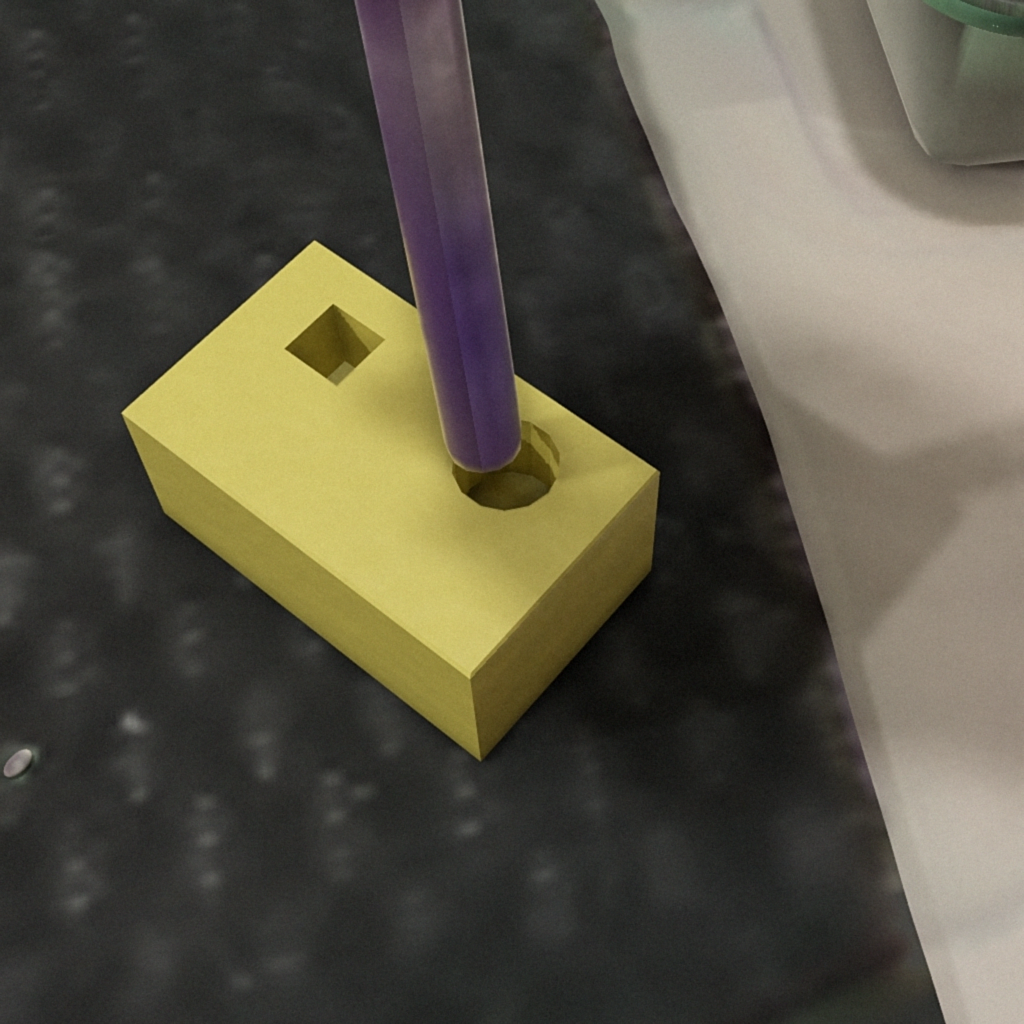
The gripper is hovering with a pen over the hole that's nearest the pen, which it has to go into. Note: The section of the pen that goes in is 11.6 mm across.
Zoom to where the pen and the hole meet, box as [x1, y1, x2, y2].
[350, 250, 680, 580]
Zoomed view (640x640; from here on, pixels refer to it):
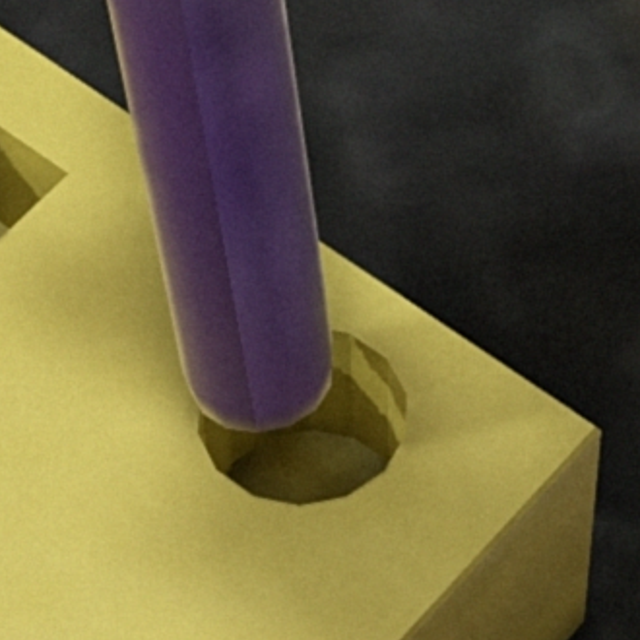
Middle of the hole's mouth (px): (302, 413)
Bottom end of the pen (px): (262, 390)
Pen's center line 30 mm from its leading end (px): (217, 112)
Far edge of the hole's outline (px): (295, 325)
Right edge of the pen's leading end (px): (330, 383)
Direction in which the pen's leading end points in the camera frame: [0.09, 0.60, 0.79]
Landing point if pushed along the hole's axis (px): (265, 417)
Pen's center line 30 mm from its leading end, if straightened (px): (242, 153)
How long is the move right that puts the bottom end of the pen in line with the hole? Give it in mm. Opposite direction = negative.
3
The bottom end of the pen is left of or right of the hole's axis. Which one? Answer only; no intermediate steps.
Left
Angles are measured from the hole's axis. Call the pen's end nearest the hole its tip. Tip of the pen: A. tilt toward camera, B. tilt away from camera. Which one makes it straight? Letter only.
B
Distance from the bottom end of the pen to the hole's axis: 3 mm
